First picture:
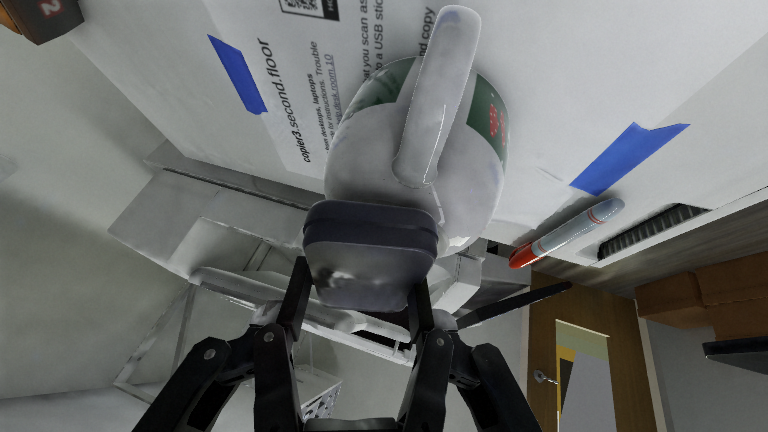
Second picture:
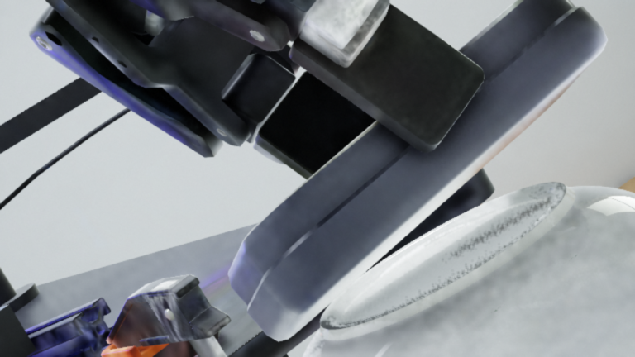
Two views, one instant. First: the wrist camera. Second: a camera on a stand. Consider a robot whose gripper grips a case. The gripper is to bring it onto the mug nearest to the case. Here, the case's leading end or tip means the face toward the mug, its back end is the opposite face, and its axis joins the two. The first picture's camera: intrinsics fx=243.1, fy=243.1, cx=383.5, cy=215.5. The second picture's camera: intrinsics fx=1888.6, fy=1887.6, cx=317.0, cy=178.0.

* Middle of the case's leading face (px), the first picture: [368, 253]
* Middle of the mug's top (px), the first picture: [391, 236]
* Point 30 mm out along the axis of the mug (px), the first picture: [375, 284]
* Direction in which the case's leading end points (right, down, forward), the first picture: [0.02, -0.81, 0.59]
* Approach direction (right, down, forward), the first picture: [0.30, -0.82, 0.48]
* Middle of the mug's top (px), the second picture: [441, 254]
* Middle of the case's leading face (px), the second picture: [443, 196]
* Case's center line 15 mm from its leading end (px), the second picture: [399, 149]
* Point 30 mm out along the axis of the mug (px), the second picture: [379, 144]
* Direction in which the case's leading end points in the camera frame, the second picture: [0.67, 0.74, -0.09]
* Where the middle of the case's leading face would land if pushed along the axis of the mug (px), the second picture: [471, 245]
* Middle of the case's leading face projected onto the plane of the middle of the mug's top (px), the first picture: [375, 234]
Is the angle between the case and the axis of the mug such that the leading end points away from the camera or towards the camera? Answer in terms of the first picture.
Away
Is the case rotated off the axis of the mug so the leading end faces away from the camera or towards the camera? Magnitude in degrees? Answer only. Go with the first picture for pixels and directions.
9° away
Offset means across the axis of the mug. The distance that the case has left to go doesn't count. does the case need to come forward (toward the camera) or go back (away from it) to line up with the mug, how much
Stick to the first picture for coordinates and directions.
forward, 4.3 mm
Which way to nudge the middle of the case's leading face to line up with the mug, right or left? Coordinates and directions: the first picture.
Right
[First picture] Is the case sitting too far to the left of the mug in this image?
Yes
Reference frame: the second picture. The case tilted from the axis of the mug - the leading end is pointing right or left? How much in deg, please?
13° right
